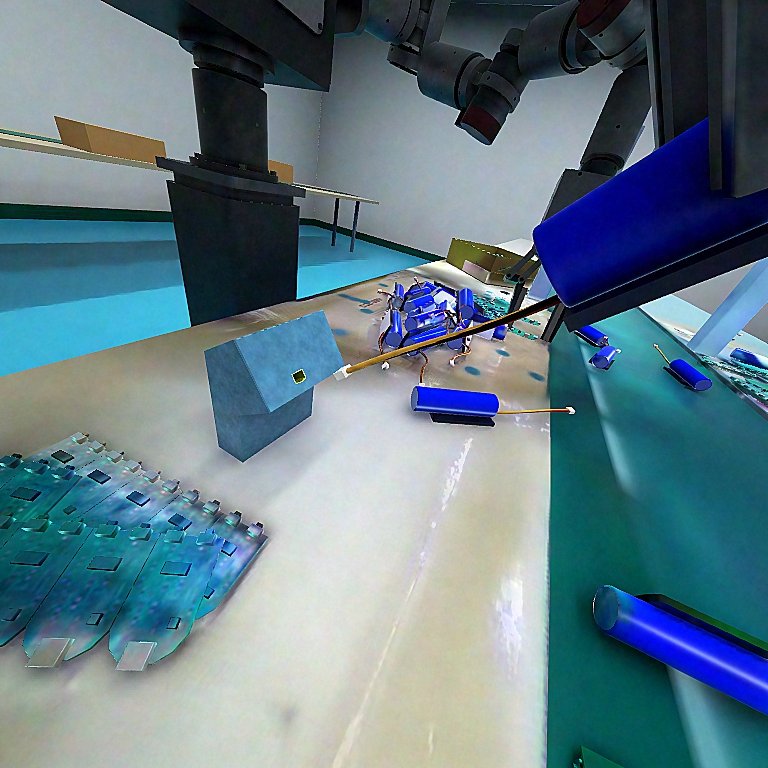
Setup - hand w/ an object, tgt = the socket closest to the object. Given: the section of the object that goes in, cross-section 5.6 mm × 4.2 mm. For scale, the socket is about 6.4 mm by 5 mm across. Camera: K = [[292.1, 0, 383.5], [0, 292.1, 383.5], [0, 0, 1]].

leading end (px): (339, 374)
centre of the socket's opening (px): (299, 376)
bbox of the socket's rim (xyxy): [292, 369, 305, 382]
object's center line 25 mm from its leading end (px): (383, 350)
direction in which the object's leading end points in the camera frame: [-0.70, 0.30, 0.65]
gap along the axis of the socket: 34.4 mm
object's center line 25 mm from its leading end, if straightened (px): (391, 365)
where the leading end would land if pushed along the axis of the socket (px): (286, 383)
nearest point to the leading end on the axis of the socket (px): (351, 366)
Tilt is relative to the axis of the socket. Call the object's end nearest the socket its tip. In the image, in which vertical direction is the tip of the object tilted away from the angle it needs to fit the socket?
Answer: Down
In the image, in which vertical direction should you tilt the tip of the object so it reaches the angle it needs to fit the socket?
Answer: Up
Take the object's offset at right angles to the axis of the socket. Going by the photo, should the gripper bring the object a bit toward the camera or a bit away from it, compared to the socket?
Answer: A bit away from the camera, 7.9 mm.
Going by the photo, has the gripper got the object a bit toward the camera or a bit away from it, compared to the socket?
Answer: A bit toward the camera, 7.9 mm.
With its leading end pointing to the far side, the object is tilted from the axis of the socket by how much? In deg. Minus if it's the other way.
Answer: 4.4
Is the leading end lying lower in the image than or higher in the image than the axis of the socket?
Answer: lower
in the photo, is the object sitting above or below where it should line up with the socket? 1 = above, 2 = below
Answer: 2
